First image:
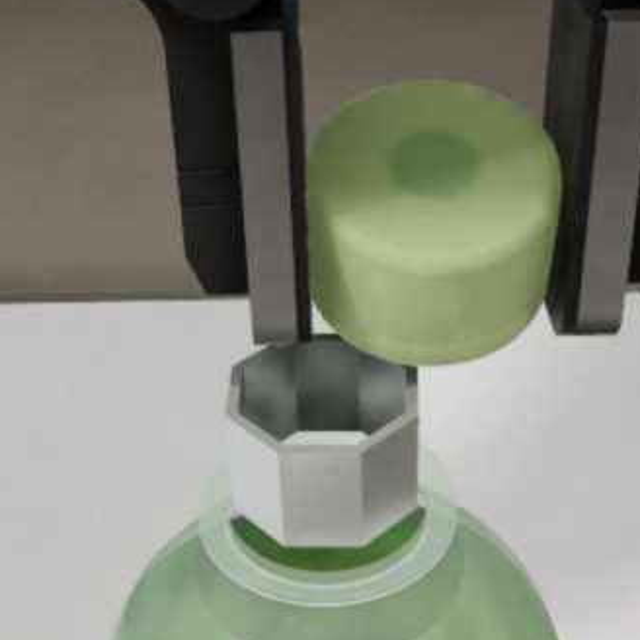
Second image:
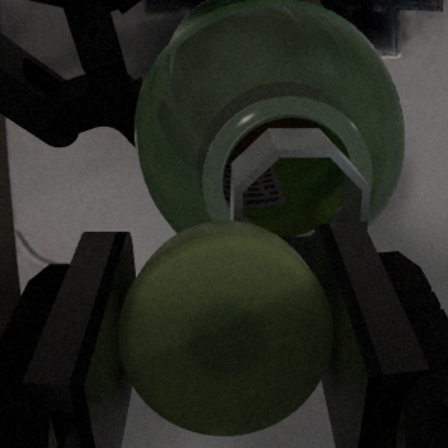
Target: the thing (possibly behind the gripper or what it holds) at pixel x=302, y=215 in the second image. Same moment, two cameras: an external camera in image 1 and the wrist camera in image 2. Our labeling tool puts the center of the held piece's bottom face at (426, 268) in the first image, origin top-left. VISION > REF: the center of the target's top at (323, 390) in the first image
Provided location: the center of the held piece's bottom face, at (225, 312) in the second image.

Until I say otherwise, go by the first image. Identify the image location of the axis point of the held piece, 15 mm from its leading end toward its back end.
(432, 182)
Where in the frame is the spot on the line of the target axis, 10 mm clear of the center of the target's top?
(320, 321)
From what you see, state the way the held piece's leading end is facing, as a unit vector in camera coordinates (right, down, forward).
[0.01, 0.57, 0.83]
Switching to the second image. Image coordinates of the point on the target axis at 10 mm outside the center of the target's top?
(311, 238)
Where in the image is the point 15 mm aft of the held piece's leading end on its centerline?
(225, 335)
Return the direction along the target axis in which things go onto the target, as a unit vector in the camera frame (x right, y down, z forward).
[0.06, -0.15, 0.99]
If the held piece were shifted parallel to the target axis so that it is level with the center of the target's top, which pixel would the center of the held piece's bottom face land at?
(224, 289)
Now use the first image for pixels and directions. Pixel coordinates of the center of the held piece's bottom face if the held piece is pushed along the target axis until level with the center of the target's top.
(425, 322)
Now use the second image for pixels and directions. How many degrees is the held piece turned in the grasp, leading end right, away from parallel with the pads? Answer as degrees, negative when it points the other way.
-0.1
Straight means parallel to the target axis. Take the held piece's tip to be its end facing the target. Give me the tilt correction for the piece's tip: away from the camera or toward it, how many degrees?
Toward the camera, 16.8°
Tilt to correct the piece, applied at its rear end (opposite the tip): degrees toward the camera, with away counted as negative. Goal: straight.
-16.8°
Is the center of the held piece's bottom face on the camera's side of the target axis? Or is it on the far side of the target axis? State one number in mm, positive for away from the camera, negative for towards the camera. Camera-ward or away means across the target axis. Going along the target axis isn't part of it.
10.5
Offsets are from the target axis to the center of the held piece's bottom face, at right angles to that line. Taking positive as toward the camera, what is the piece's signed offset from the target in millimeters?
-10.5 mm
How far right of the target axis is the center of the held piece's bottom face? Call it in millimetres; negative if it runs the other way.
-14.8
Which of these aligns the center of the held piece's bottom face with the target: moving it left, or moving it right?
right
